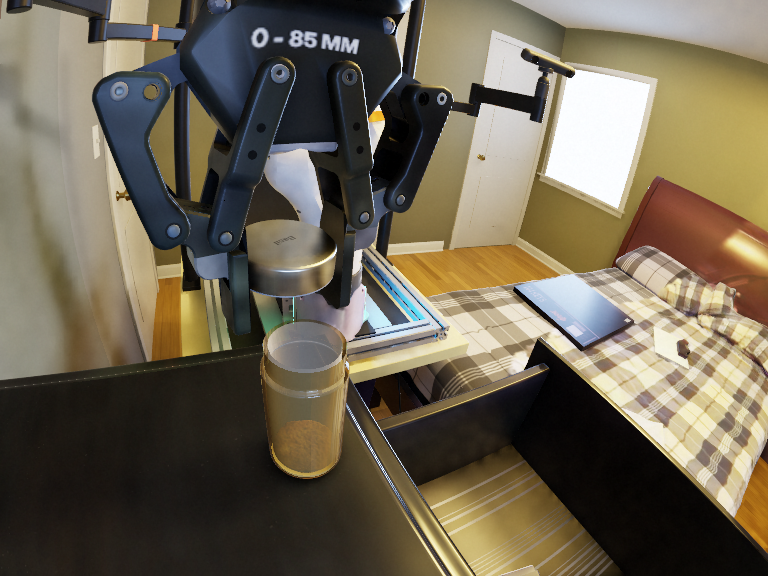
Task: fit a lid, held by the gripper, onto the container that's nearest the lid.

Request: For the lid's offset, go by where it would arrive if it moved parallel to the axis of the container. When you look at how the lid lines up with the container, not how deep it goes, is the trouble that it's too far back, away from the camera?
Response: Yes
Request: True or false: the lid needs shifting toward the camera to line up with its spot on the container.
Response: True
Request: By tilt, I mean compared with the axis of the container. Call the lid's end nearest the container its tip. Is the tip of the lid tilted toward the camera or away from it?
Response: away
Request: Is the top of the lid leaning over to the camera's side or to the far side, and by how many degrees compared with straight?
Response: To the camera's side, 4 degrees.
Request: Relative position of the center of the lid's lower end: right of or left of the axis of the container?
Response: Left
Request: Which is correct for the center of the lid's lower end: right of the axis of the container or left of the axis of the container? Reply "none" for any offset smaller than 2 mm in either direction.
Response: Left
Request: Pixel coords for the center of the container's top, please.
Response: (304, 362)
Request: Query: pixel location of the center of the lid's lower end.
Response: (283, 267)
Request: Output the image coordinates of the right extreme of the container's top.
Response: (348, 361)
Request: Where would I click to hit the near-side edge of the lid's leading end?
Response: (281, 298)
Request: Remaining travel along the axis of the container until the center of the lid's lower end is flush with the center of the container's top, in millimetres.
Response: 44.9 mm
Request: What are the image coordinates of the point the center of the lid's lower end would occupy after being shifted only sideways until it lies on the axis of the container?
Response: (306, 280)
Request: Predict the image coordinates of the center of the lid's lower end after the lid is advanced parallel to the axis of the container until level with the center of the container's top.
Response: (284, 348)
